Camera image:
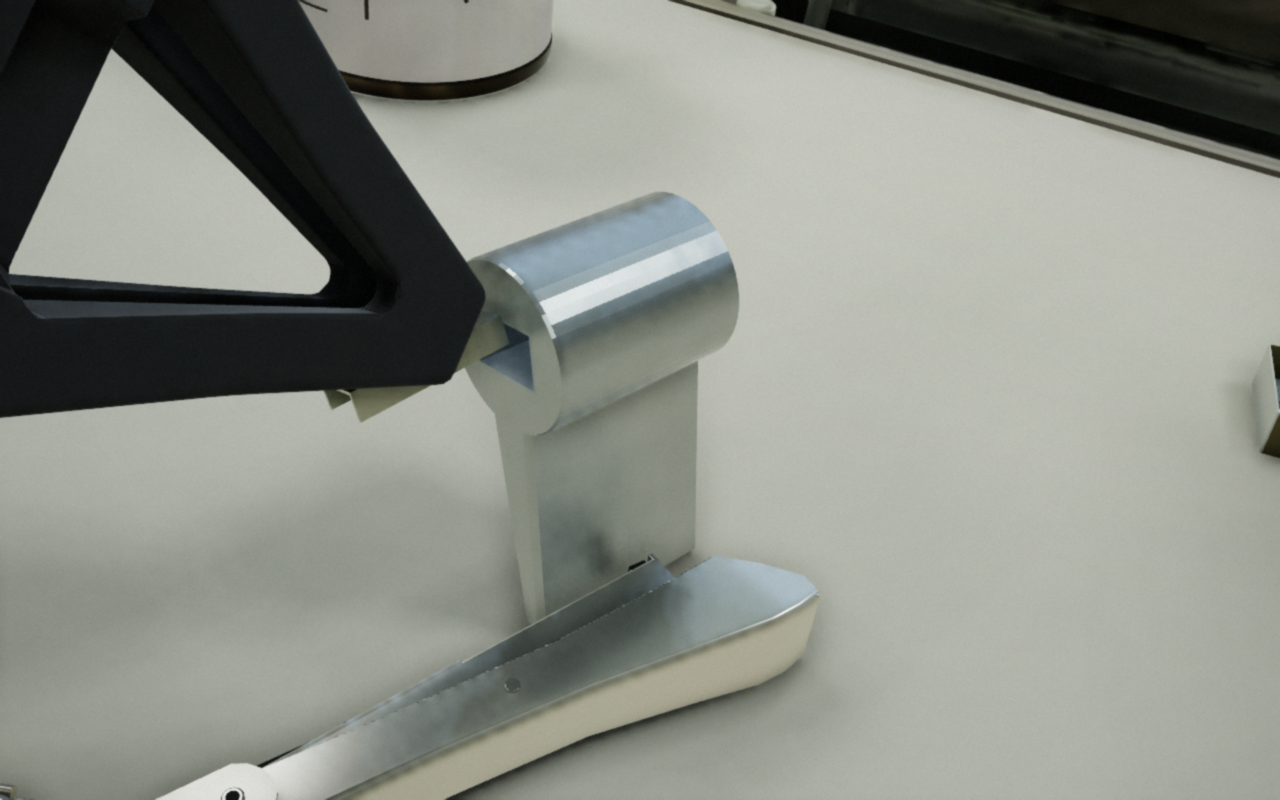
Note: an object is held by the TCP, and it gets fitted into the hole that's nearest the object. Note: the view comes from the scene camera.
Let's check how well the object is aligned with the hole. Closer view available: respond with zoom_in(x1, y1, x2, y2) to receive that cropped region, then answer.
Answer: zoom_in(280, 170, 600, 490)
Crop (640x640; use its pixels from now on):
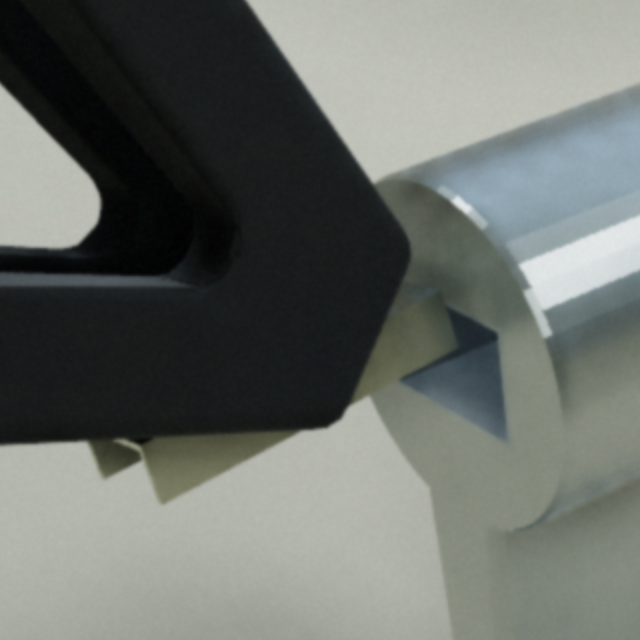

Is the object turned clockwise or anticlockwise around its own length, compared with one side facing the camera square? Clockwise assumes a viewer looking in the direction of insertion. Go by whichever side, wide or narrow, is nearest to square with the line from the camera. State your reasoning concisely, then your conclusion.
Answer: Across its leading end, its midline runs from (406, 282) to (424, 337)
Square to the camera, that would run from (401, 282) to (430, 337)
So it's rolled about 22° clockwise
So: clockwise

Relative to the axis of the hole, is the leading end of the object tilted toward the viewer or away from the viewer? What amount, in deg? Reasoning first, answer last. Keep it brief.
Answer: If it were straight, the object would be seen about 61° from end-on
It's seen about 63° from end-on
Its back end leans 63 - 61 = 2° away from the viewer, so its leading end points toward the viewer
So: toward, 2°

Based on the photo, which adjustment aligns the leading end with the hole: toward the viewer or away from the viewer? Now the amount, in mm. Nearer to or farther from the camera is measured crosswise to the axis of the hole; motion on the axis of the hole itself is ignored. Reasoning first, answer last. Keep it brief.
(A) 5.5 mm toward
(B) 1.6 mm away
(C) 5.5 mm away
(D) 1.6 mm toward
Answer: Leading end at (415, 310), hole at (446, 357)
Gap along the axis ≈ 1.8 mm
Pushed straight in, it lands at (435, 302)
Its miss has a component of 10.9 px toward the viewer
Scale that way ≈ 6.7 px/mm
Offset = 10.9 / 6.7 = 1.6 mm
So: B

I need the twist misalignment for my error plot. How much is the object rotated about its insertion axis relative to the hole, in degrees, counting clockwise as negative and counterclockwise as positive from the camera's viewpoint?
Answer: 11°

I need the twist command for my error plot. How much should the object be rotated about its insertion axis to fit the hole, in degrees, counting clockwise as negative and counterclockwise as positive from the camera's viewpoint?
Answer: -11°

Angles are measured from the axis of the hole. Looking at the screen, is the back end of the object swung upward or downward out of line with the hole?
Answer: downward

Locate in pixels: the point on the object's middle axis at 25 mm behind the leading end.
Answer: (120, 462)

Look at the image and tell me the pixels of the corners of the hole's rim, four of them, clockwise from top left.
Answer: (386, 274), (497, 332), (508, 443), (399, 381)

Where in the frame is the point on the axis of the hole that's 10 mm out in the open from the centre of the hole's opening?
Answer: (333, 405)

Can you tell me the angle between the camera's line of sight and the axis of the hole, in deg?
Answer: 61°

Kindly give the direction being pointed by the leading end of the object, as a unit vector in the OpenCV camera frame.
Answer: [0.73, -0.44, 0.52]

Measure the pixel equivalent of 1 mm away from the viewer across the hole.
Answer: 6.6

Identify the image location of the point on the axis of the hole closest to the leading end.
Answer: (427, 366)

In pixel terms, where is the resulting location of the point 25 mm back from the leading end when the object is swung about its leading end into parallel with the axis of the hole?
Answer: (111, 433)
